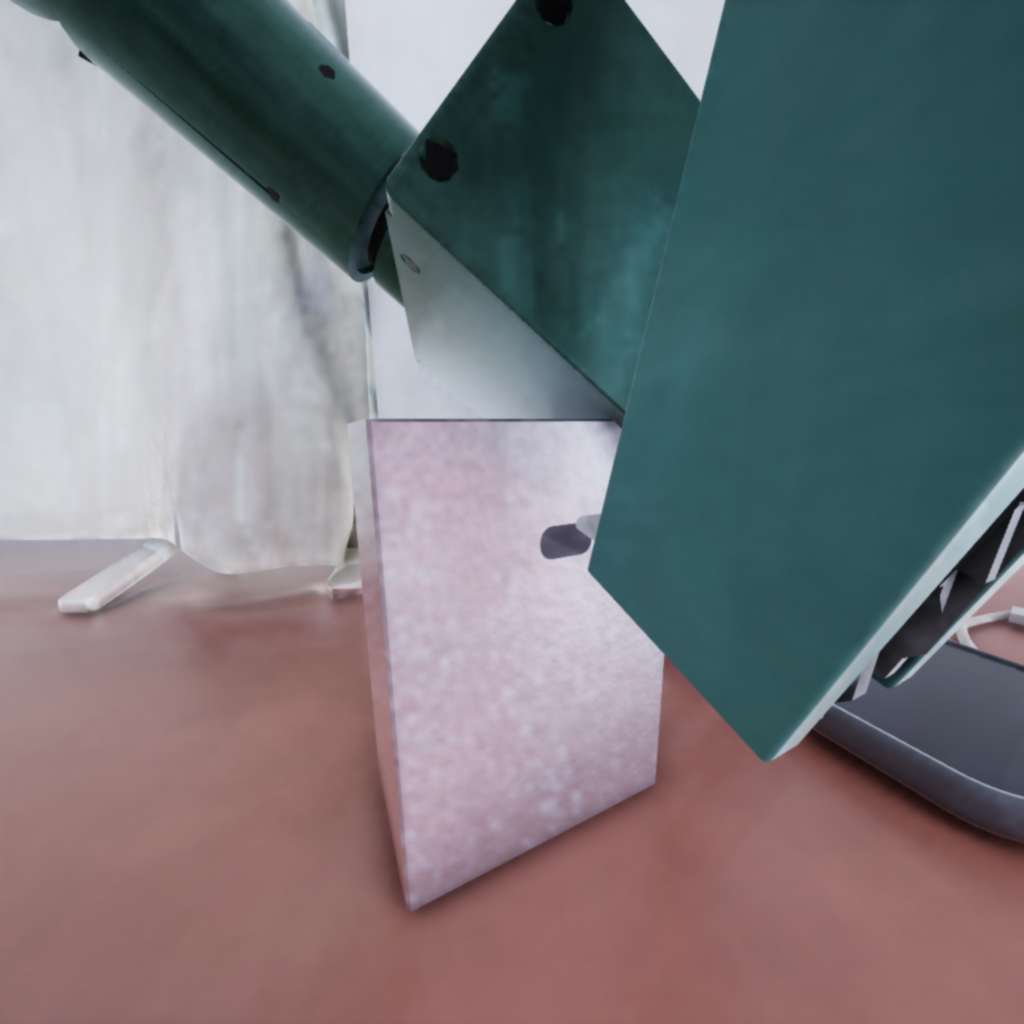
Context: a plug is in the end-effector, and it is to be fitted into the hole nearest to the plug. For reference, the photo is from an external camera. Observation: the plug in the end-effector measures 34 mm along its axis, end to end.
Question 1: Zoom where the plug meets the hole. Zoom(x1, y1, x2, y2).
zoom(460, 450, 640, 630)
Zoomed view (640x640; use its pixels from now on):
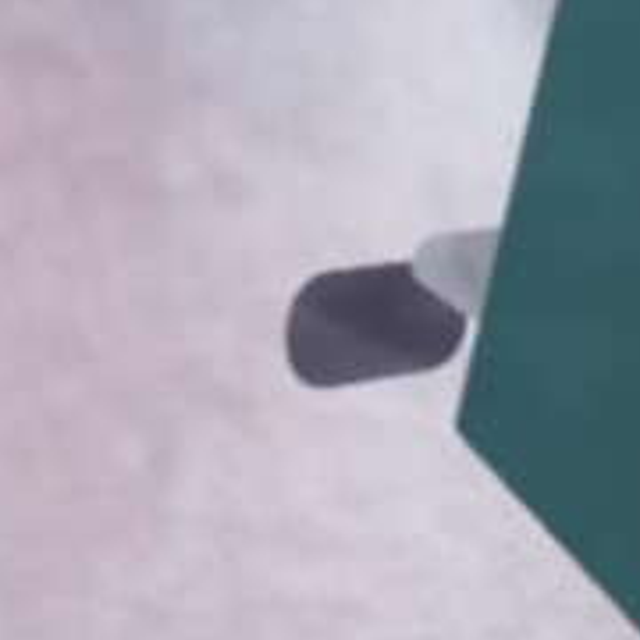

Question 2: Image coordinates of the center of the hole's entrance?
[380, 322]

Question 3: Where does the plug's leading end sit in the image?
[483, 249]

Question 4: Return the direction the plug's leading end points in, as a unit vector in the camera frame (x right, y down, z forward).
[-0.43, -0.38, 0.82]

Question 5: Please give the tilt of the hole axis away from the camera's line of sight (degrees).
37.0°

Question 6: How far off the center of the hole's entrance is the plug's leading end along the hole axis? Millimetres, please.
10.8 mm

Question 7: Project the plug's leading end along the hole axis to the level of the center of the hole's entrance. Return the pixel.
[355, 210]

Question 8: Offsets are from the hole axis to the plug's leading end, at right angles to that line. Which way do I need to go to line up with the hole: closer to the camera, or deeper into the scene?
Deeper into the scene.

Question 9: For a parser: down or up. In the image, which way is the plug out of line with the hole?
up

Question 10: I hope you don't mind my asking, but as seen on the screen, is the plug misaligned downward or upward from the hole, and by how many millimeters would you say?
Upward, 5.2 mm

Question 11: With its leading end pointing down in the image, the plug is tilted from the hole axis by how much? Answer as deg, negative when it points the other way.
-11.0

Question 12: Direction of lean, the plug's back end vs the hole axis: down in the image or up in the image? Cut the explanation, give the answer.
down

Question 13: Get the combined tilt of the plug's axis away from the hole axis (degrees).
12.1°
